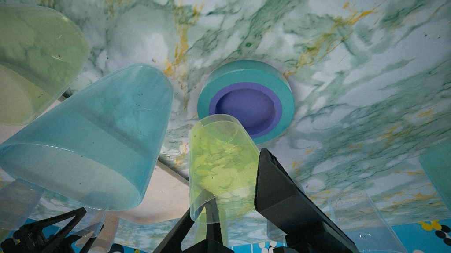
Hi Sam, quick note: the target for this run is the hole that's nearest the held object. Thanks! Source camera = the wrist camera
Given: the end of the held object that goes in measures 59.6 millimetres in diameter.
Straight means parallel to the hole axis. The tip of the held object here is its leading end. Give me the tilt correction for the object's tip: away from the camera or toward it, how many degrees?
Away from the camera, 4°
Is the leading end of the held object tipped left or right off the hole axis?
Left
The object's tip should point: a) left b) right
b
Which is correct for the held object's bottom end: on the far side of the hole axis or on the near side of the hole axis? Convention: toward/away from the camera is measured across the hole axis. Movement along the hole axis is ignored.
Far side
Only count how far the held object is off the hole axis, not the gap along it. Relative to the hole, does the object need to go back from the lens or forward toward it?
Forward toward the lens, 19.6 mm.
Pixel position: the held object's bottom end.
(215,131)
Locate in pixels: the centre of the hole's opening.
(244,114)
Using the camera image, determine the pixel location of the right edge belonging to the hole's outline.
(275,117)
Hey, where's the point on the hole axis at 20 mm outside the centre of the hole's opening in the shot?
(244,128)
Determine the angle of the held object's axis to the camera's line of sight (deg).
51
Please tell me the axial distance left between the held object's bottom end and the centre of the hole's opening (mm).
9.3
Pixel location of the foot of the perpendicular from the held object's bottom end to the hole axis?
(244,120)
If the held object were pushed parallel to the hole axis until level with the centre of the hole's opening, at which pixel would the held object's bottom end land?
(216,126)
